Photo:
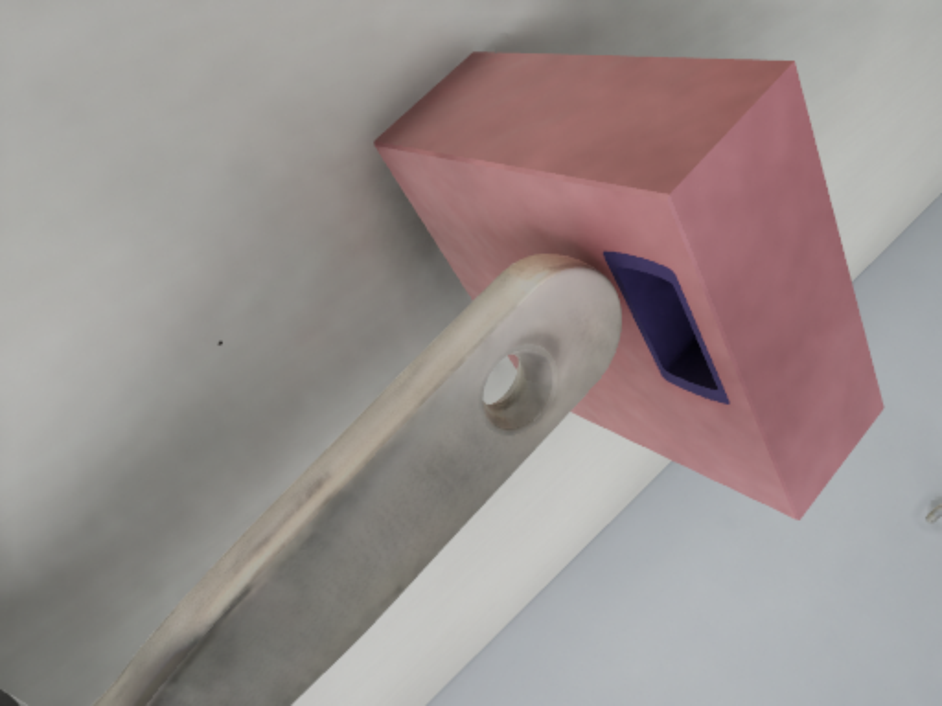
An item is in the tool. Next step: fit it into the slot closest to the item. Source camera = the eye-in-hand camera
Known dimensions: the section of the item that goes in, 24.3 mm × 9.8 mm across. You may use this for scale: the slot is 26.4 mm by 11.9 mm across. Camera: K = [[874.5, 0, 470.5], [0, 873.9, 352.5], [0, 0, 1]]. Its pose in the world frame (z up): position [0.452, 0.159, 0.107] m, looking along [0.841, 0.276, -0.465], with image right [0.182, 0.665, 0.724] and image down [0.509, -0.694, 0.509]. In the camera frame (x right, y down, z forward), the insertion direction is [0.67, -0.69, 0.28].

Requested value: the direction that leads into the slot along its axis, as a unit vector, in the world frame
[0.00, 1.00, 0.00]
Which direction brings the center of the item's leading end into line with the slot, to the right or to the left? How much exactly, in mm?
13.9 mm right
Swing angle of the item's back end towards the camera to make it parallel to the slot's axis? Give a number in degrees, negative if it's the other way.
5
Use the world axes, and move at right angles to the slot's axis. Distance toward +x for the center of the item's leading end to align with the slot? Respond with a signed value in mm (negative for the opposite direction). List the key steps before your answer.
Move to the right ≈ 13.9 mm, along [0.39, 0.00, 0.92]
Move further from the camera ≈ -0.8 mm, along [0.92, 0.00, -0.39]
x: 13.9 × 0.39 + -0.8 × 0.92 = 4.7 mm
So: 4.7
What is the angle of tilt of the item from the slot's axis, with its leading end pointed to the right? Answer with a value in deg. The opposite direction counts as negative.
1
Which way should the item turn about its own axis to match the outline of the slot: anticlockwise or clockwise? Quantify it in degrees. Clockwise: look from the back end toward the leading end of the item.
1° clockwise
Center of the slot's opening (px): [667, 330]
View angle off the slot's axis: 64°
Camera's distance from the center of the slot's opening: 14.5 cm
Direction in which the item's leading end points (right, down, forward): [0.68, -0.70, 0.19]
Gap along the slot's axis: 0.8 mm
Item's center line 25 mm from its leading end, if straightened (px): [498, 385]
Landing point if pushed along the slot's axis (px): [601, 275]
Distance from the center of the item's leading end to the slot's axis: 14.0 mm
